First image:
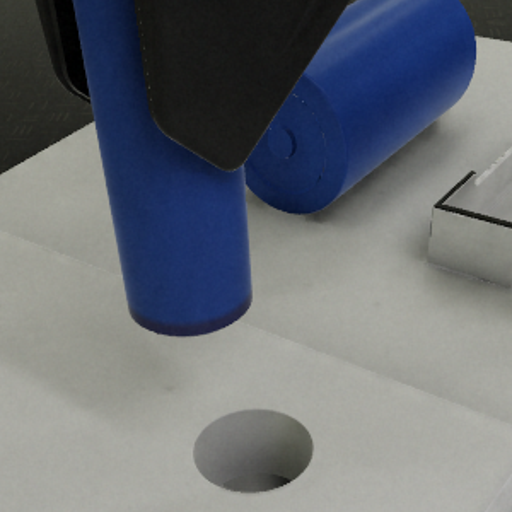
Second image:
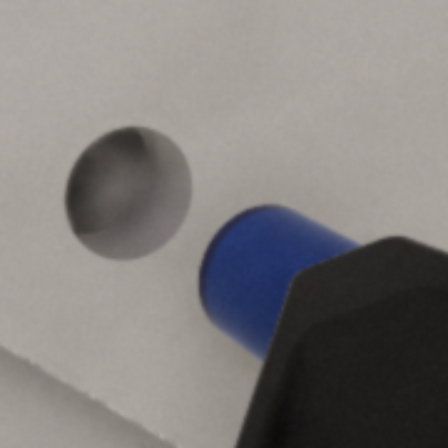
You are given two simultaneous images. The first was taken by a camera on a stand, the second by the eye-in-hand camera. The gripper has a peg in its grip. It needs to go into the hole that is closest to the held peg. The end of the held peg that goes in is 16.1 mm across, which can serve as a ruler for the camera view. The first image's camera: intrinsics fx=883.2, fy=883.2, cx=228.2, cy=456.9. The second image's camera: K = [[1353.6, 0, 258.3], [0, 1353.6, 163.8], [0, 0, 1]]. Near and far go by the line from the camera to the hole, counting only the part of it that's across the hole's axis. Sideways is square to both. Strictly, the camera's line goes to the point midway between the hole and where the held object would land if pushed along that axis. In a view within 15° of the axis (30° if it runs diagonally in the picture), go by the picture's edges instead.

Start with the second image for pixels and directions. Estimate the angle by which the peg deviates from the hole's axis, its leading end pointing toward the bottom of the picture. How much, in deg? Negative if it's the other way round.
-1
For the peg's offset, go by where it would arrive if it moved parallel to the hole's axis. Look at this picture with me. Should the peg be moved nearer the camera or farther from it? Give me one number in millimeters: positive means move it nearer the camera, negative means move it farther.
+8.1 mm
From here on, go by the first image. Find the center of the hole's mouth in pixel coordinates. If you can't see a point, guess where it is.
(252,448)
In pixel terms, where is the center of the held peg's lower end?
(190,302)
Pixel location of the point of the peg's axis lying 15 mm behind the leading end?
(177,193)
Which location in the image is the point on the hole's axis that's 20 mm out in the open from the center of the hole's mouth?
(243,333)
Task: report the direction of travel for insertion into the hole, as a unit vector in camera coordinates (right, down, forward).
[0.08, 0.71, 0.70]
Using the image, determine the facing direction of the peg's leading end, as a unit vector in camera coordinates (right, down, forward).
[0.07, 0.73, 0.68]
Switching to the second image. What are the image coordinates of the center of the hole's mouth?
(130,194)
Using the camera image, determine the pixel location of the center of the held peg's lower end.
(260,272)
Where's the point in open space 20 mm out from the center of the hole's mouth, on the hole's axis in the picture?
(201,233)
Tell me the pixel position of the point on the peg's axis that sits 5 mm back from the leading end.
(281,285)
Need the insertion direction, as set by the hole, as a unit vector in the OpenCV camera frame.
[-0.47, -0.20, 0.86]
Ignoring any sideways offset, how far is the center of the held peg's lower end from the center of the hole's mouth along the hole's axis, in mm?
21.8 mm
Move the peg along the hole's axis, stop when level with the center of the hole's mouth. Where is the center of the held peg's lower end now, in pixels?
(179,226)
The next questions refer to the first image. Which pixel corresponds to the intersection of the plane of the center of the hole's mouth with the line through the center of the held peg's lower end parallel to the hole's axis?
(206,427)
